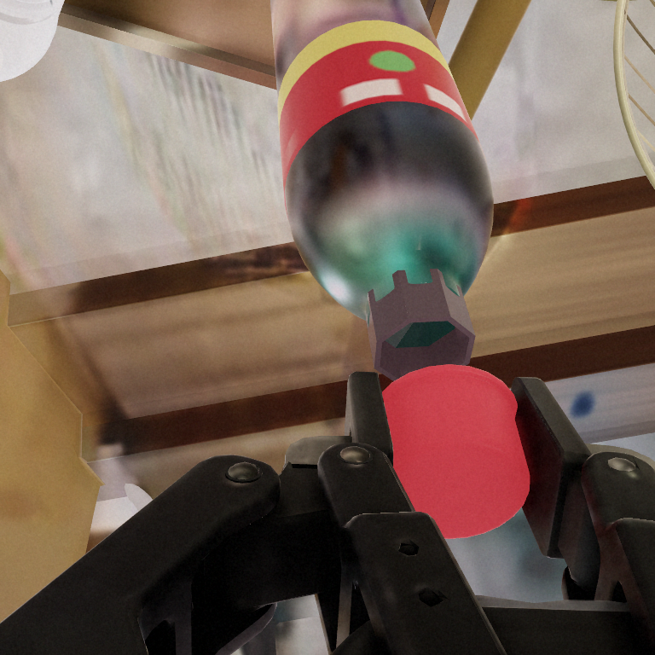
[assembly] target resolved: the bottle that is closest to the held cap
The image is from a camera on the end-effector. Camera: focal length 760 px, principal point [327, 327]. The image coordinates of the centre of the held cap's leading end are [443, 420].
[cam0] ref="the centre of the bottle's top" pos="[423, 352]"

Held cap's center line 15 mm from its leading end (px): [451, 472]

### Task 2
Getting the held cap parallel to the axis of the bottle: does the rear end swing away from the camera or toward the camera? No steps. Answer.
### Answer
Away
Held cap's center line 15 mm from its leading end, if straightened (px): [457, 478]

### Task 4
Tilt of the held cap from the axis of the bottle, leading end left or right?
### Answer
Right

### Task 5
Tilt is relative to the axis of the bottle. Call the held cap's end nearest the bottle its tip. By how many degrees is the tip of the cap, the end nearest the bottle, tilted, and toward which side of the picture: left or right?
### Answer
3° to the right
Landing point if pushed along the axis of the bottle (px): [423, 342]

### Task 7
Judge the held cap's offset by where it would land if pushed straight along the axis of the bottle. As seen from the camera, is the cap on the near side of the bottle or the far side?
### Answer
near

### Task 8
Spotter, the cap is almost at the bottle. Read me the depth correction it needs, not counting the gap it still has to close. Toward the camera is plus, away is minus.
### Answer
-3.9 mm
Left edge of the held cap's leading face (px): [370, 434]
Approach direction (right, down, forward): [-0.09, -0.71, 0.70]
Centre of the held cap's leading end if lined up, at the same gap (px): [443, 431]
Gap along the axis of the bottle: 24.0 mm
